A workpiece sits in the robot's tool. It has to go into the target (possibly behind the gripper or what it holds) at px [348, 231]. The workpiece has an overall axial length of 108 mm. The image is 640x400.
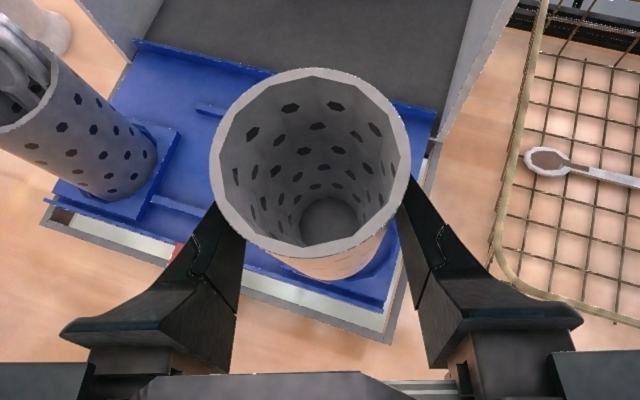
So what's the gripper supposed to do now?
Swing the workpiece's back end 3° up in the image, pivoting on its leading end. Move the workpiece 11 mm right and 8 mm up in the image. Then push it straight in.
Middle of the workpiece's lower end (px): (329, 227)
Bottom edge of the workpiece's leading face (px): (329, 280)
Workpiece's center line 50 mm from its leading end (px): (322, 205)
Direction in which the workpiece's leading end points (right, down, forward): [0.08, 0.26, 0.96]
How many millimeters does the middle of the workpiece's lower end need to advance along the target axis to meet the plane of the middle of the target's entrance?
Unclear from nearly end-on: roughly 30 to 58 mm. A look from the side would settle it.
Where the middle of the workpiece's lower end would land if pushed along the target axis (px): (332, 243)
